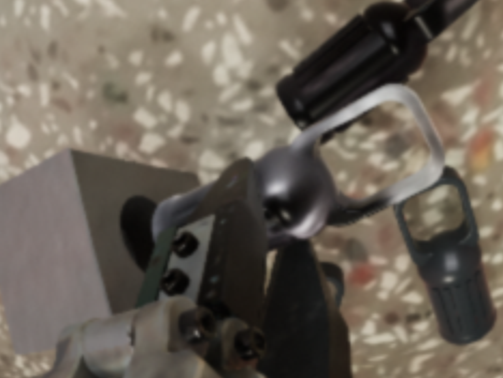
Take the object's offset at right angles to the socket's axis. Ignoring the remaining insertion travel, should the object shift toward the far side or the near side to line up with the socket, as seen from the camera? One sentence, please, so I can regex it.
It should shift toward the near side.
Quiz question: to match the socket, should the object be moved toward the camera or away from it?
Toward it
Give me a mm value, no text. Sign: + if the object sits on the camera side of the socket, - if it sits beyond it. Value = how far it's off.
-1.9
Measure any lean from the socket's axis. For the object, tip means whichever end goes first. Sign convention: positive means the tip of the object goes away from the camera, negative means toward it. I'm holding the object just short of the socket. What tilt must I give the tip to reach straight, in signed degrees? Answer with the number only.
-4
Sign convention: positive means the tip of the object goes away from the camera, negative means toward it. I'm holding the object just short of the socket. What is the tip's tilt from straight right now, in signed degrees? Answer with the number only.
4
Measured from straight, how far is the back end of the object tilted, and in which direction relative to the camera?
4°, toward the camera
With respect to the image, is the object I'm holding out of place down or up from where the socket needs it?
down
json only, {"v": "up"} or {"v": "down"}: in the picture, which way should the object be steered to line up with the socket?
{"v": "up"}
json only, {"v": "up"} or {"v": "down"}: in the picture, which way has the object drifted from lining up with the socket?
{"v": "down"}
